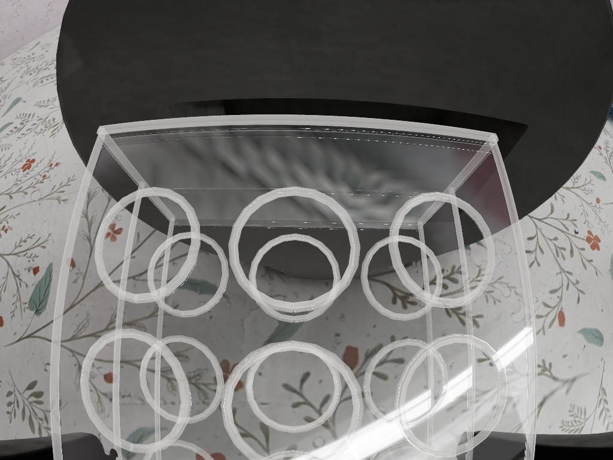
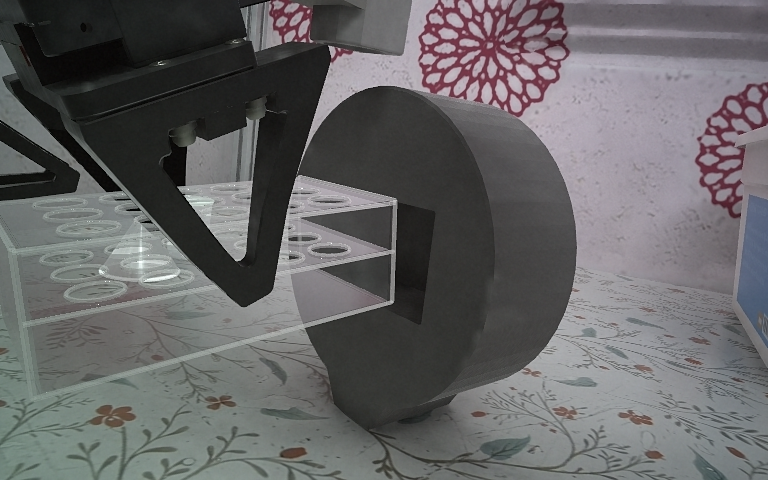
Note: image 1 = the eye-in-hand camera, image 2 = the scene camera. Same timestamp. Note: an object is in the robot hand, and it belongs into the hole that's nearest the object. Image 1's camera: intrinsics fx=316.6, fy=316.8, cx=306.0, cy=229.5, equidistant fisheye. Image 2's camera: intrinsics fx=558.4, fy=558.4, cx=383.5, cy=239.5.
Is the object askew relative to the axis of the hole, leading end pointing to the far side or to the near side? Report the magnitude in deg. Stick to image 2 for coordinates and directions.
Near side, 1.9°
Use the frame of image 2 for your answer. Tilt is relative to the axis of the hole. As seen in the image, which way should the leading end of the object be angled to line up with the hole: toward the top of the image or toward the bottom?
bottom
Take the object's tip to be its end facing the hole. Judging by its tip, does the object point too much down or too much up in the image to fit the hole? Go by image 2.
up
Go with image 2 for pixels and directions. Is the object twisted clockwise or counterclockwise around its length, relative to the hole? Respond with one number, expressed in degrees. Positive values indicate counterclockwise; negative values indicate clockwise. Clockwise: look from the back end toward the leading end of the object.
-0.1
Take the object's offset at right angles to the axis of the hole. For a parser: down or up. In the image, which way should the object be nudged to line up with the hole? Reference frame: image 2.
down
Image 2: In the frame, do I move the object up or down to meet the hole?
down
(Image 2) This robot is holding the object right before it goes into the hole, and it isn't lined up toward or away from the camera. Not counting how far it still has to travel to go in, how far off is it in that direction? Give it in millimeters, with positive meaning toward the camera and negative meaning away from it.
-12 mm
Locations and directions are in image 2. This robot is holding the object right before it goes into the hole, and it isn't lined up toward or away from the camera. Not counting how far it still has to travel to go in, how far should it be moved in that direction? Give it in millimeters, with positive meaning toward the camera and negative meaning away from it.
+12 mm
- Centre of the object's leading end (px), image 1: [296, 179]
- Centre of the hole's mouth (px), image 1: [351, 174]
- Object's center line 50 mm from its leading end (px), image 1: [293, 418]
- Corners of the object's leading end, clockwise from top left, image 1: [96, 124], [498, 132], [420, 221], [171, 216]
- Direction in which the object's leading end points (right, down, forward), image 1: [0.01, -0.94, 0.35]
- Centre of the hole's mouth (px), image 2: [368, 248]
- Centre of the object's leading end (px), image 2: [343, 233]
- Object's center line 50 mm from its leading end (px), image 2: [241, 250]
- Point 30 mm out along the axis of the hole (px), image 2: [311, 251]
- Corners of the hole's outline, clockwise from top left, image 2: [324, 184], [435, 211], [420, 325], [316, 275]
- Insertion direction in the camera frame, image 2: [0.77, -0.03, 0.64]
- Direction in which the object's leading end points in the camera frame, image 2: [0.78, -0.14, 0.61]
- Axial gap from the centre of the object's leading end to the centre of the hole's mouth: 5 mm
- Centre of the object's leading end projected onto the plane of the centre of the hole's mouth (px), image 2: [351, 233]
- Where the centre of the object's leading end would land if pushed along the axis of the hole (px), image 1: [296, 163]
